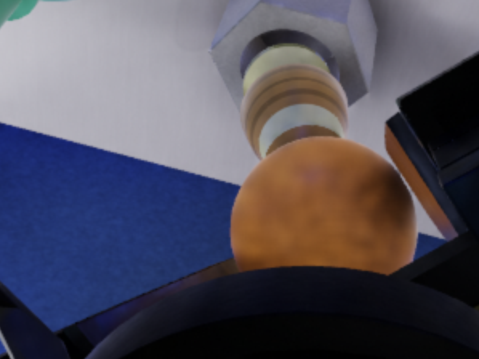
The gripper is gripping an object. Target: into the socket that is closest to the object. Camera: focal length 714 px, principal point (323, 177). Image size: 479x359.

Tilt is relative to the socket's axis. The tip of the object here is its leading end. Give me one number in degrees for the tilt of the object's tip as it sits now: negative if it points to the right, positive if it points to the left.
+12°

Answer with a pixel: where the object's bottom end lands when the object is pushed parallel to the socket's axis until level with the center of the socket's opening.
(290, 72)

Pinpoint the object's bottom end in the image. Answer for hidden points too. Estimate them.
(287, 85)

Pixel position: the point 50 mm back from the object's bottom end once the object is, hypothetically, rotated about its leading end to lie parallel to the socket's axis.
(259, 191)

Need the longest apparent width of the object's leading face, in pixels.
89 px

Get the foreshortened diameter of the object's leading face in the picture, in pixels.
80 px

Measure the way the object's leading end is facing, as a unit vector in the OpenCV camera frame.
[-0.15, -0.53, 0.83]

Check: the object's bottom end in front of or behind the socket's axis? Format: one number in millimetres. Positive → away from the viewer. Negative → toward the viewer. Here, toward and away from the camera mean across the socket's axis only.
-0.1

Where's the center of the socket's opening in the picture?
(289, 72)

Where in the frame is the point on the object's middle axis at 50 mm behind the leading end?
(306, 161)

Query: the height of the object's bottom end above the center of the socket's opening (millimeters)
7.1 mm

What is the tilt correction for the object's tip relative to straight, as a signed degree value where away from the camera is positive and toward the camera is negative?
-16°

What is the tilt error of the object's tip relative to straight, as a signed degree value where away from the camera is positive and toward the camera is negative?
+16°

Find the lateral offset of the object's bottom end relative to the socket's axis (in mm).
0.5 mm
